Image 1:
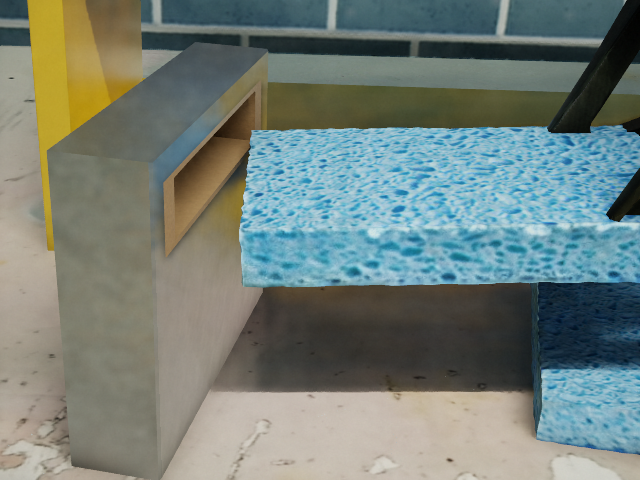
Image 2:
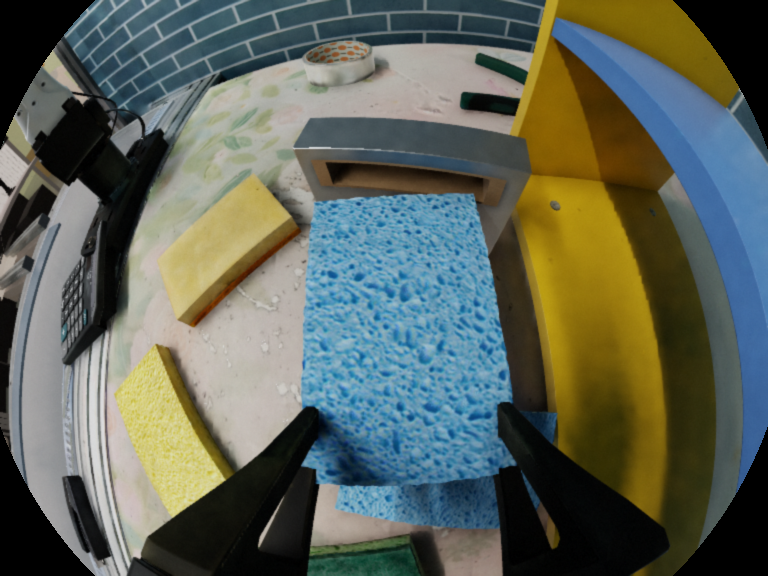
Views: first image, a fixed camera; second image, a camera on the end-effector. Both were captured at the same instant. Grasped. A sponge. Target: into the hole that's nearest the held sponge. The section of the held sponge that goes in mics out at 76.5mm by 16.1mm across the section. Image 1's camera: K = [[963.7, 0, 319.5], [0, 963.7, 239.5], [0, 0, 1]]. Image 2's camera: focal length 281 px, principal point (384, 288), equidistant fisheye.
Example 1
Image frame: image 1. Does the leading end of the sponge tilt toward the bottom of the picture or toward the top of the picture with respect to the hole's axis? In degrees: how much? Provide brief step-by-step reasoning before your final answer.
Leading end at (244, 199)
50 mm back along its center line: (423, 197)
If it were straight, that would be at (423, 220)
The difference has a component of 23.1 px toward the top of the picture
At about 3.63 px/mm, that's 23.1 / 3.63 = 6.4 mm
Its rear end leans asin(6.4 / 50) = 7° that way, so its leading end points toward the bottom of the picture
Final answer: Down, 7 degrees

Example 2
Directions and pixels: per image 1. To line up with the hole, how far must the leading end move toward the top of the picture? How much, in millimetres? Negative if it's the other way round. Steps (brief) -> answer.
Leading end at (244, 199), hole at (220, 156)
Gap along the axis ≈ 8.6 mm
Pushed straight in, it lands at (215, 195)
Its miss has a component of 39.5 px toward the bottom of the picture
Scale that way ≈ 3.58 px/mm
Offset = 39.5 / 3.58 = 11.0 mm
Final answer: +11.0

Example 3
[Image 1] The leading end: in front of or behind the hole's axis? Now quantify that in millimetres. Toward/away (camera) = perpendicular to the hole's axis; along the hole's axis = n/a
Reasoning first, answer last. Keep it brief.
Image 1: leading end at (244, 199), hole at (220, 156)
Image 2: leading end at (394, 204), hole at (406, 179)
Let g be the gap along the axis, d the offset away from image 1's camera, and s the offset downward in image 1
s ≈ 11.1 mm
In image 1 it looks 8.1 mm out along the axis: 0.96 g + 0.27 d - 0.01 s = 8.1
In image 2 it looks -3.2 mm across the axis (right is positive): 0.97 d - 0.24 s = -3.2
Solving: g = 8.7 mm, d = -0.6 mm
Final answer: In front, 0.6 mm

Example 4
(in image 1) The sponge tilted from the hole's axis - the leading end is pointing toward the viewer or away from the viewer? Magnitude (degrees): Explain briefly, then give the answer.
If it were straight, the sponge would be seen about 76° from end-on
It's seen about 88° from end-on
Its rear end leans 88 - 76 = 12° away from the viewer, so its leading end points toward the viewer
Final answer: Toward, 12 degrees
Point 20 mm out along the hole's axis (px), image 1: (289, 164)
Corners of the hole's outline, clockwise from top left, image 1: (255, 89), (254, 141), (175, 240), (173, 176)
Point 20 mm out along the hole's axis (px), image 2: (399, 212)
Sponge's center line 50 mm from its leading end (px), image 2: (401, 301)
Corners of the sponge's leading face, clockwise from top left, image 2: (313, 201), (473, 191), (467, 211), (321, 221)
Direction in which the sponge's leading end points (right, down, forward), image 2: [-0.04, -0.92, 0.39]
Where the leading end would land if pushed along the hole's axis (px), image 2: (397, 191)
